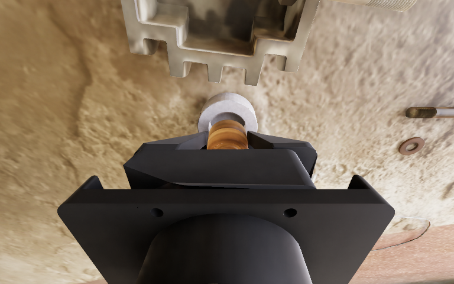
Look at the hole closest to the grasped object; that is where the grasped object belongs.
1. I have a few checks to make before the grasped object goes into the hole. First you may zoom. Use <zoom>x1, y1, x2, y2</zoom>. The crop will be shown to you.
<zoom>180, 90, 280, 190</zoom>
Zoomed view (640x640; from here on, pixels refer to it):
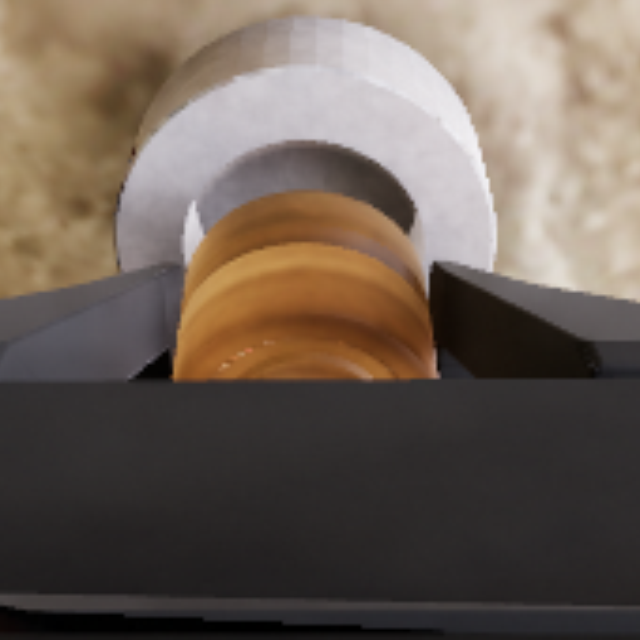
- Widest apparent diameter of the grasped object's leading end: 235 px
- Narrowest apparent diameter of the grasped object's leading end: 185 px
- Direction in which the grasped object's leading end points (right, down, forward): [0.00, -0.66, 0.76]
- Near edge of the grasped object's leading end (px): (309, 185)
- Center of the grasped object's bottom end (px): (305, 285)
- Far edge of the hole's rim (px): (300, 350)
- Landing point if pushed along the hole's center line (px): (306, 263)
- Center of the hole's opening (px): (304, 251)
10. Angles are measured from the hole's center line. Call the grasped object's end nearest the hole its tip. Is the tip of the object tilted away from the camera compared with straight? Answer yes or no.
no
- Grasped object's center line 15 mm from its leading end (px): (305, 357)
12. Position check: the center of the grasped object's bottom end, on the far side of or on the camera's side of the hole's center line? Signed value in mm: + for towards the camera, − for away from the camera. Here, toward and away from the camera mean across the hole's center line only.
-2.0
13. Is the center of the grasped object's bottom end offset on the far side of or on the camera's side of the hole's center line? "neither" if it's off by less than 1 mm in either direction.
Far side
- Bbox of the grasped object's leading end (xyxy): [187, 185, 422, 371]
